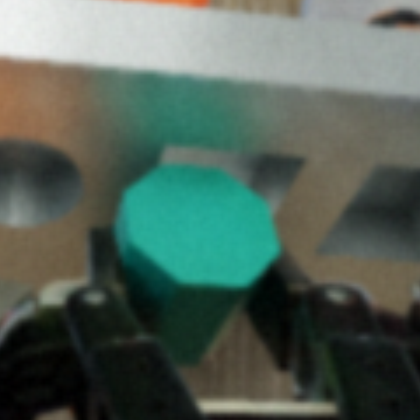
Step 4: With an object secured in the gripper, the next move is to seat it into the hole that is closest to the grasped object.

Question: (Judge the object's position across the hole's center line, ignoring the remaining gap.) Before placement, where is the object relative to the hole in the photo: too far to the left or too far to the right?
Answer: It's too far to the left.
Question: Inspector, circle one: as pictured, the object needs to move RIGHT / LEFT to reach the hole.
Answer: Right
